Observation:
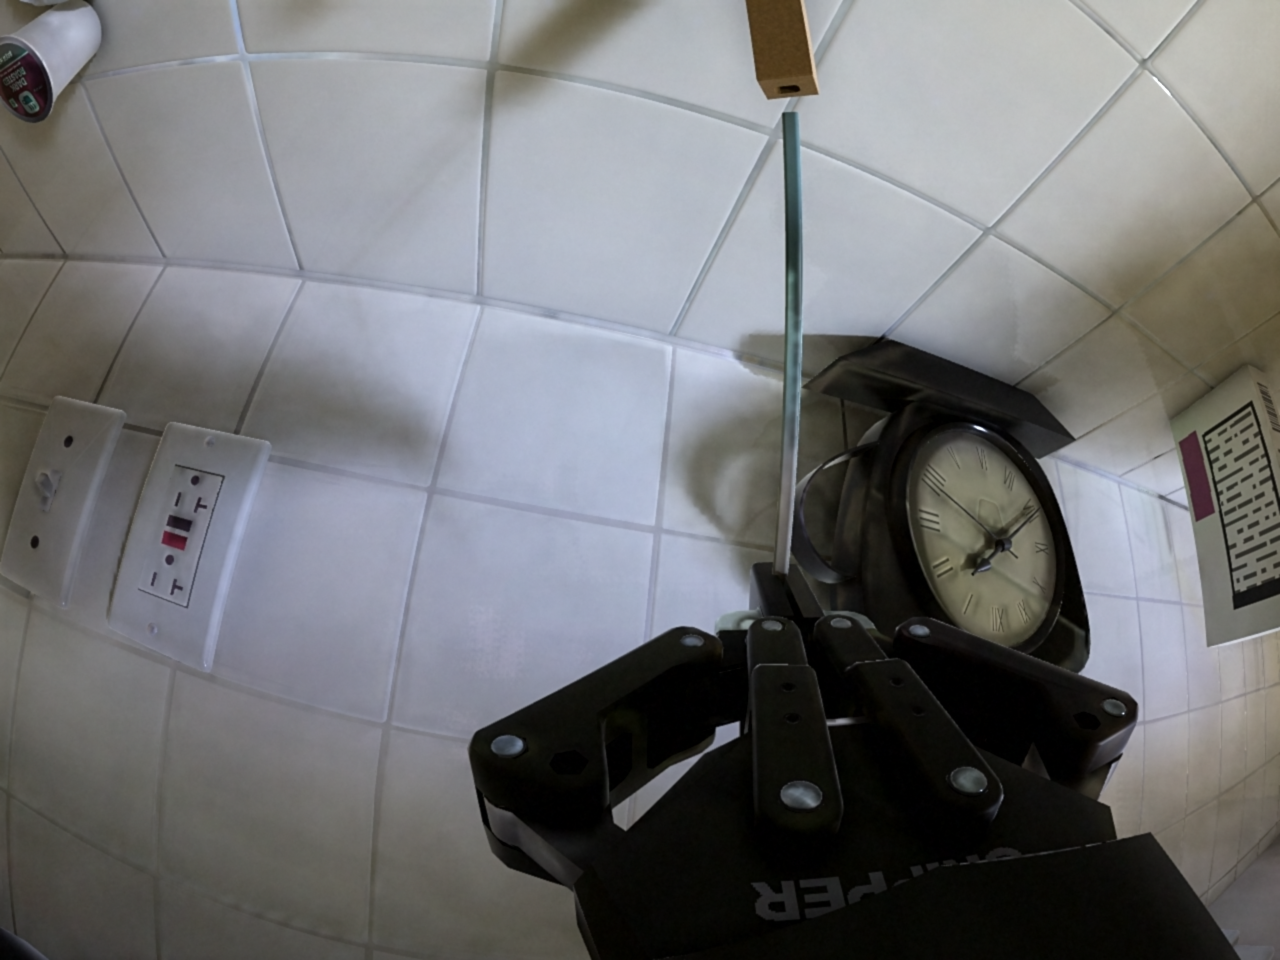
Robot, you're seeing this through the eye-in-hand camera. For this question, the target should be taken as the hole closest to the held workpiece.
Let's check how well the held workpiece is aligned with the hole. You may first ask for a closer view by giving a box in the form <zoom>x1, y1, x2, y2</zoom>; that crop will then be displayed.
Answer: <zoom>720, 40, 880, 200</zoom>
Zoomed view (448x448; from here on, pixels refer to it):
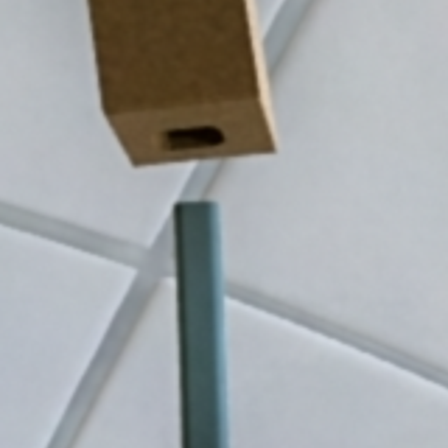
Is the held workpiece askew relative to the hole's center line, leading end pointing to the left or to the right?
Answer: Right
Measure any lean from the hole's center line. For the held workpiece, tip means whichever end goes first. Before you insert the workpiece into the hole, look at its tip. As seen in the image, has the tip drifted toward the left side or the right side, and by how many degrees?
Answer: The right side, 3.6 degrees
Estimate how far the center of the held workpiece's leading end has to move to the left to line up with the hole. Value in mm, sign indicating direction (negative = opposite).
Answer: 0.0
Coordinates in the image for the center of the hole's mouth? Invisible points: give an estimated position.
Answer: (188, 138)
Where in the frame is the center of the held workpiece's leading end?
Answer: (196, 206)
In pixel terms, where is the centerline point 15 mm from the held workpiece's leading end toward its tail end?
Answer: (202, 350)
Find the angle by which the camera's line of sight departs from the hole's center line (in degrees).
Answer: 65.7°
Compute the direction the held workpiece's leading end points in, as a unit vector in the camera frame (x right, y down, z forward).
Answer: [0.00, -0.97, -0.24]
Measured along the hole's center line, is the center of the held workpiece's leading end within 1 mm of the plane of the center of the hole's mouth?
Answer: No
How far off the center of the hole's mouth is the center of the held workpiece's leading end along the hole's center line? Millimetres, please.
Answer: 7.5 mm
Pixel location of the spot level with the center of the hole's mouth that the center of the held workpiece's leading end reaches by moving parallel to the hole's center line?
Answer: (187, 138)
